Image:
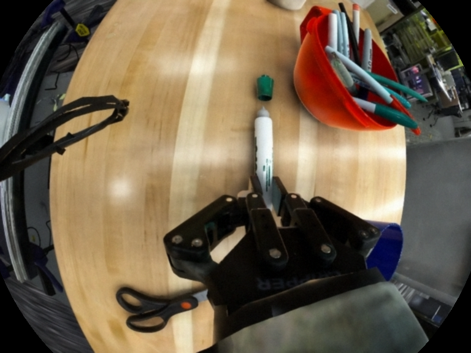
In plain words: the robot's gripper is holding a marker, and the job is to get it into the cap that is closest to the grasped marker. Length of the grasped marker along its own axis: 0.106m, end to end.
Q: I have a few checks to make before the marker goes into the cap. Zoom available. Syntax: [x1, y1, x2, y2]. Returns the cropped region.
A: [190, 60, 290, 160]
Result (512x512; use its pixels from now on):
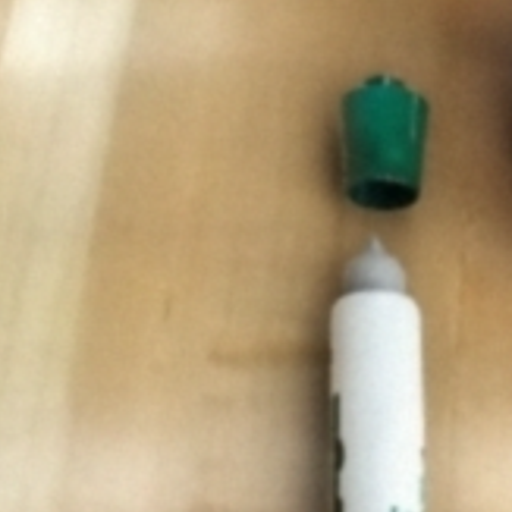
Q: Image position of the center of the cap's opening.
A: [382, 195]
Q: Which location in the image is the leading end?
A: [373, 236]
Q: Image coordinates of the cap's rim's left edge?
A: [348, 194]
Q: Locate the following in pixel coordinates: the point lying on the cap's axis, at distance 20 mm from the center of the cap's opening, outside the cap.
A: [380, 284]
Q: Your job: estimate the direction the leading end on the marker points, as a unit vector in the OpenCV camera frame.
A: [0.02, -1.00, 0.04]
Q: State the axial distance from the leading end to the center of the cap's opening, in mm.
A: 9.6 mm
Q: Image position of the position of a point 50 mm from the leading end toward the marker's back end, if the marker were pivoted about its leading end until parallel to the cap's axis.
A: [364, 478]
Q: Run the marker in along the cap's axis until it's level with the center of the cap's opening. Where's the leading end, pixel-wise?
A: [374, 195]
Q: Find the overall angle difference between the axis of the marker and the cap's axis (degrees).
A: 3 degrees
